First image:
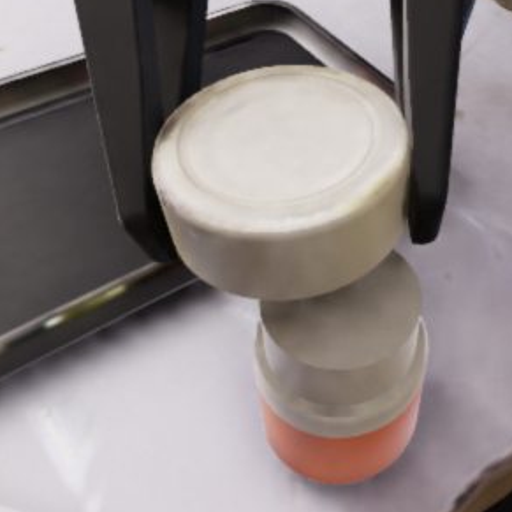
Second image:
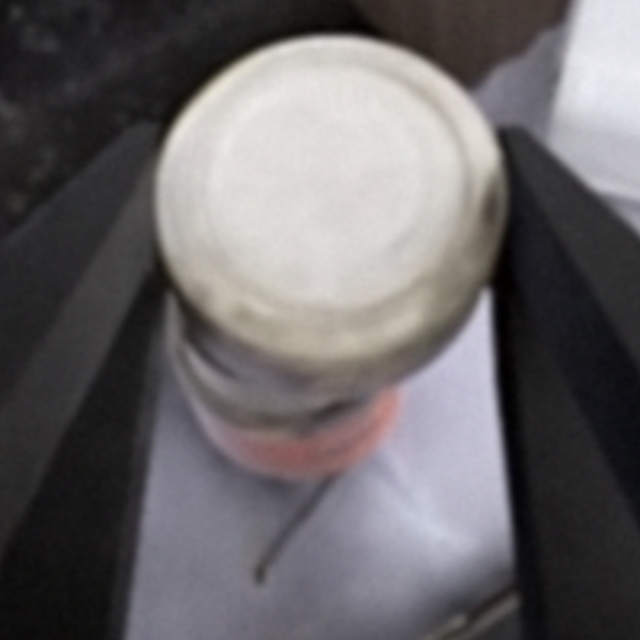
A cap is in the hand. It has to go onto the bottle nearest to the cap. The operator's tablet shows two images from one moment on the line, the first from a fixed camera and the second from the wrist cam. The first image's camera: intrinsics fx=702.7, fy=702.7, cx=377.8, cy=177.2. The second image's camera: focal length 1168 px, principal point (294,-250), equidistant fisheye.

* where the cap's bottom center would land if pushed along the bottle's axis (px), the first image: (295,283)
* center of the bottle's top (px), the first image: (340,296)
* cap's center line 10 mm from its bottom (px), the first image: (284,148)

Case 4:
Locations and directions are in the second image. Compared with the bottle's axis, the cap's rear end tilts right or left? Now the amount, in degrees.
right, 3 degrees
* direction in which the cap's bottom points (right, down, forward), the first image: [0.01, 0.74, 0.68]
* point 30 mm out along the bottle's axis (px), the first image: (343,139)
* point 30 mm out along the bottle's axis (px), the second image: (246,156)
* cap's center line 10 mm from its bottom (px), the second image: (329,199)
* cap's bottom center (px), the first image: (291,205)
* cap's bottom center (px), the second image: (329,242)
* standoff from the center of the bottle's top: 16.5 mm
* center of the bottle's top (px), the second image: (277,280)

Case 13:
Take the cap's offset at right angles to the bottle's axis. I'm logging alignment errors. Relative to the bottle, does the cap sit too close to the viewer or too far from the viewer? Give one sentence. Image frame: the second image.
It sits too close to the viewer.
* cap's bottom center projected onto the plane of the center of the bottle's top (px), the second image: (338,301)
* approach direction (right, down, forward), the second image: [0.08, 0.74, 0.67]

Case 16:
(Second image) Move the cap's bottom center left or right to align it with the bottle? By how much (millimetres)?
left, 5.9 mm

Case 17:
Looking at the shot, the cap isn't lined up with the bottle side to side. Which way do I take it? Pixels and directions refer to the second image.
Left
